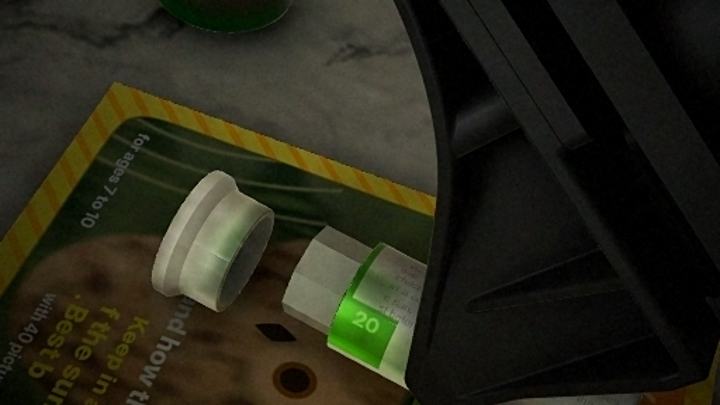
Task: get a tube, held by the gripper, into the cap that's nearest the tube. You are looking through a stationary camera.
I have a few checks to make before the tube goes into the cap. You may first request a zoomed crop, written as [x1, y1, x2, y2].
[200, 90, 460, 350]
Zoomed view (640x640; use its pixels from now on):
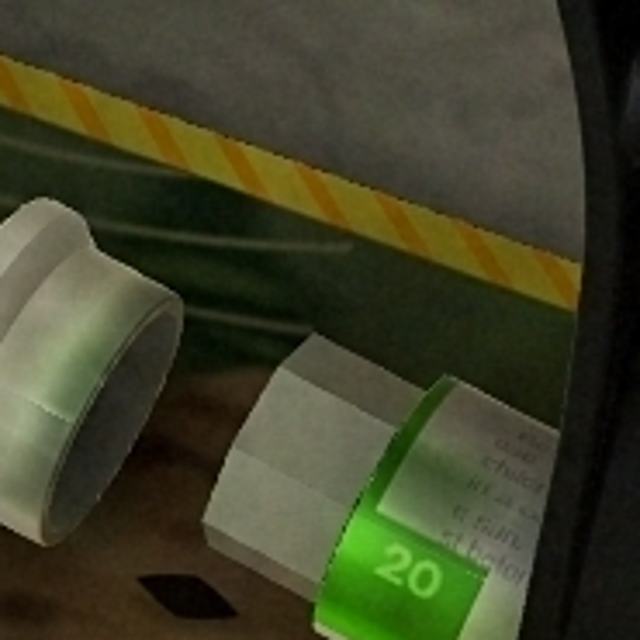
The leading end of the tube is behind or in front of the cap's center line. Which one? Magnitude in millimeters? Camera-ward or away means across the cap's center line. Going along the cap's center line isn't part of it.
In front, 2.4 mm
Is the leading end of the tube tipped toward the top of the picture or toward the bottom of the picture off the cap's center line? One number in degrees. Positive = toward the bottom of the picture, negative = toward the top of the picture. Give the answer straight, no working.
0
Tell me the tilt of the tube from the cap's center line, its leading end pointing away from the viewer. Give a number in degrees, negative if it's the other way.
1
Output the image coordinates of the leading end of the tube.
[260, 439]
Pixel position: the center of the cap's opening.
[113, 421]
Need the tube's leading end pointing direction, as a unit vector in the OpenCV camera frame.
[-0.88, -0.45, 0.18]
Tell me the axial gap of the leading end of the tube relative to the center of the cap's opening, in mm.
14.6 mm
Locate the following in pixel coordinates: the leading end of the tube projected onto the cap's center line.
[238, 488]
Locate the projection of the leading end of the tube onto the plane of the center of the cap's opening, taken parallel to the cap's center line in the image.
[134, 371]
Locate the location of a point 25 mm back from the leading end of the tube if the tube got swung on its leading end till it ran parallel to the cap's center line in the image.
[480, 556]
